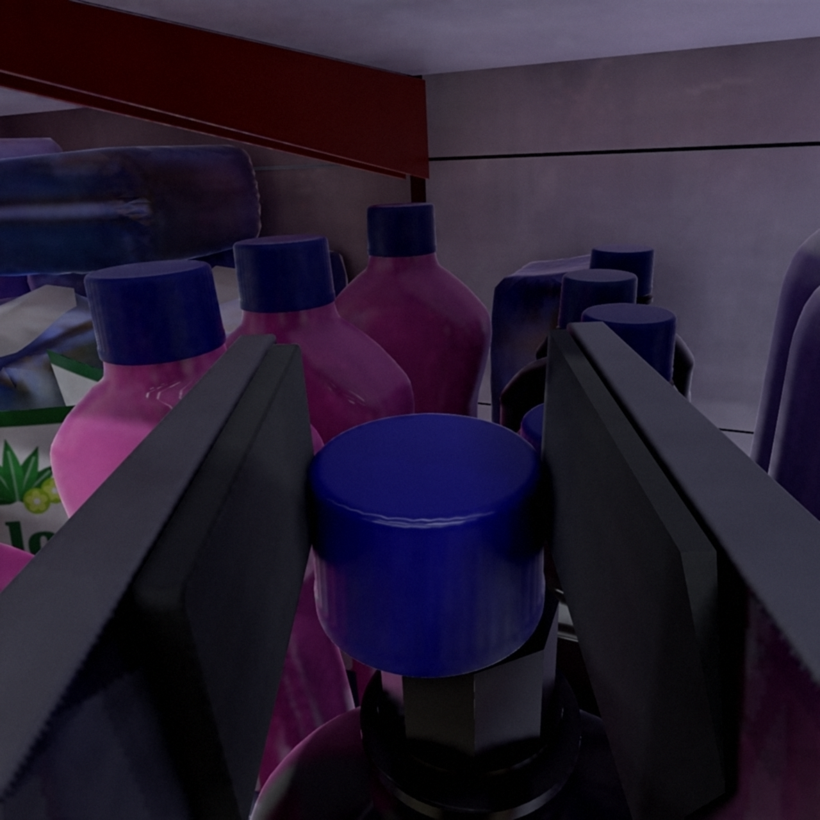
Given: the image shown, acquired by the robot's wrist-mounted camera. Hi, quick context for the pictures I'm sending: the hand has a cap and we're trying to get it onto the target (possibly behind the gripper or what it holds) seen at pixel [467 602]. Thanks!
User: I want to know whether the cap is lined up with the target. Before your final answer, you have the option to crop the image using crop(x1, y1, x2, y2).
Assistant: crop(260, 350, 640, 730)
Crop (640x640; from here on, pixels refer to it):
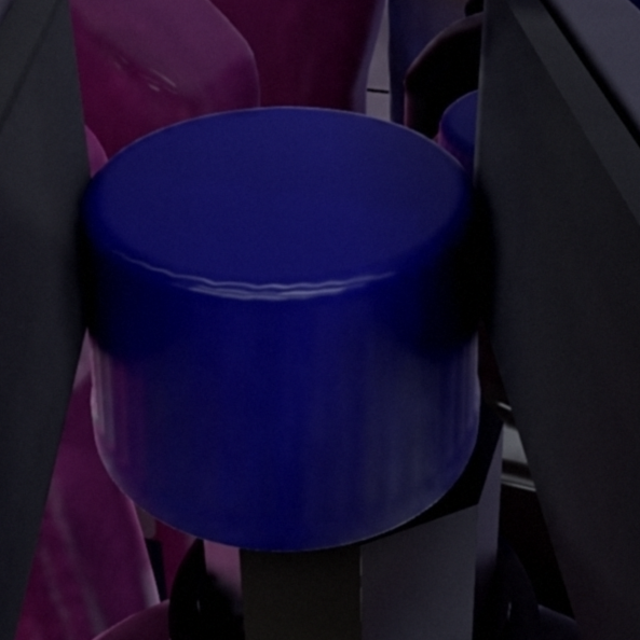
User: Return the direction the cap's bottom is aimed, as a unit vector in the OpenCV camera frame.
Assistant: [0.04, 0.92, 0.40]
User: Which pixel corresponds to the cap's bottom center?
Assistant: [285, 404]
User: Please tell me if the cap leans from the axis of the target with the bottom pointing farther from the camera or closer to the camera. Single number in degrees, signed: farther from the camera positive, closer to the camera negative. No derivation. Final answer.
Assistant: 1
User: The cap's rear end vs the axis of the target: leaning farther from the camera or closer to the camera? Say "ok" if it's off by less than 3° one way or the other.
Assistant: ok
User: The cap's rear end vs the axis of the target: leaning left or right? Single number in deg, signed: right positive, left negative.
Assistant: 0
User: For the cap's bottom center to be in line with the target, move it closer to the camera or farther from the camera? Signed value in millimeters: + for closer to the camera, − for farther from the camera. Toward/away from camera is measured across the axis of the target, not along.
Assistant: 0.1
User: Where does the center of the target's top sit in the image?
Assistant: [349, 424]
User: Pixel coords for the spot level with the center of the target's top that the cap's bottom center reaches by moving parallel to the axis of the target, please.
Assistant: [285, 424]
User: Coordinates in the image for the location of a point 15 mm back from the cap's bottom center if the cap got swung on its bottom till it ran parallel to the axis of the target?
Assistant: [277, 230]
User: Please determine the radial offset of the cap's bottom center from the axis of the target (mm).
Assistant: 4.8 mm
